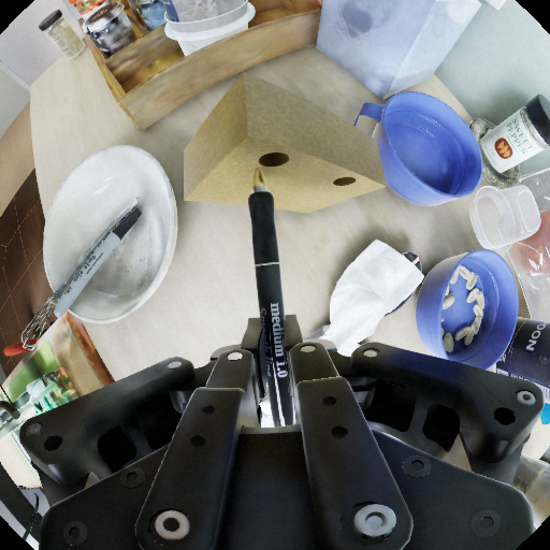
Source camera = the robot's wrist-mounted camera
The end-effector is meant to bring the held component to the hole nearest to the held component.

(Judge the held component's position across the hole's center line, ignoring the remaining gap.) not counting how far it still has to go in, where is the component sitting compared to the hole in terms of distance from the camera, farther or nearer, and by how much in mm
farther, 6.7 mm

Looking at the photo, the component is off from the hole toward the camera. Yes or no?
No

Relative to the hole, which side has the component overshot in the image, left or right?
Left
